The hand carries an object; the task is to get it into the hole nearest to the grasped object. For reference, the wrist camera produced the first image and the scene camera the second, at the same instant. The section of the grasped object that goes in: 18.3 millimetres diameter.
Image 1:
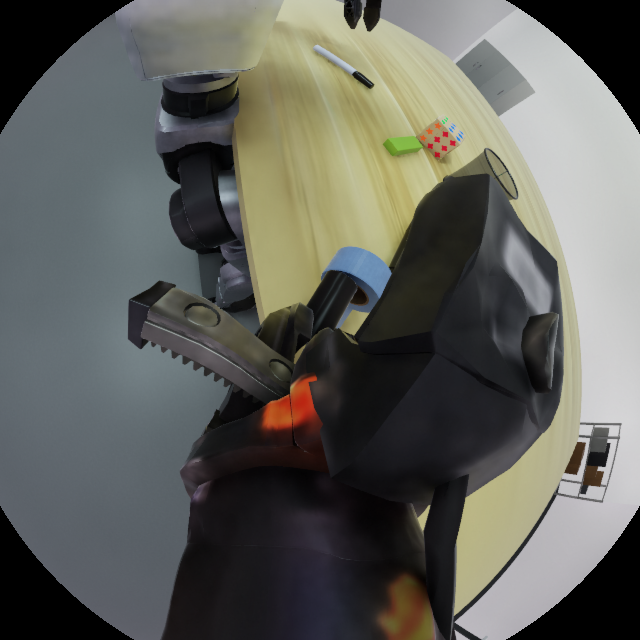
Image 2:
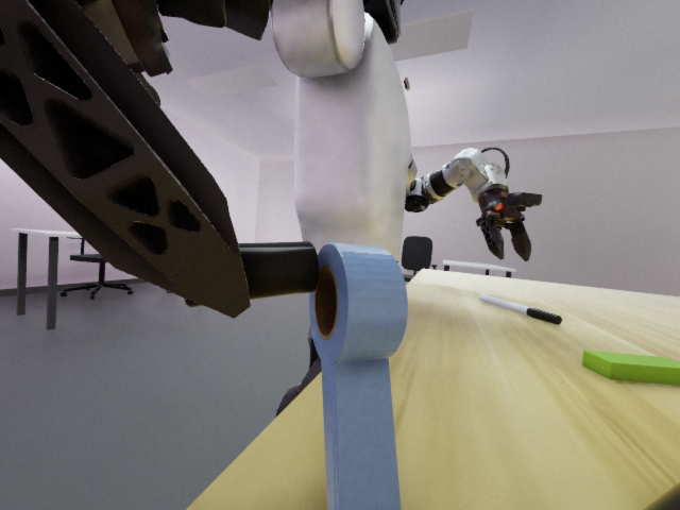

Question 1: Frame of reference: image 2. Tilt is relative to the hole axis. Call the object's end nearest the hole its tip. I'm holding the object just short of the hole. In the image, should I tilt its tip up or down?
Down
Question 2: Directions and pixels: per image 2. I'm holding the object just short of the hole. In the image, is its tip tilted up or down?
Up
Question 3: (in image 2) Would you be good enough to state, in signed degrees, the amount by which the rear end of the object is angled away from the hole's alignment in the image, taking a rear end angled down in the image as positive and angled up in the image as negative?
+7°
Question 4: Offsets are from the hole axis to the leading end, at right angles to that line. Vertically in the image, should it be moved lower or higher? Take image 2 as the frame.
Lower
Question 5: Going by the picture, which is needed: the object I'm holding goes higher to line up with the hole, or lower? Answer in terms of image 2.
lower
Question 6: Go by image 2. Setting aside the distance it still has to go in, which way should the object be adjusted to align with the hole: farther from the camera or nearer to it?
Nearer
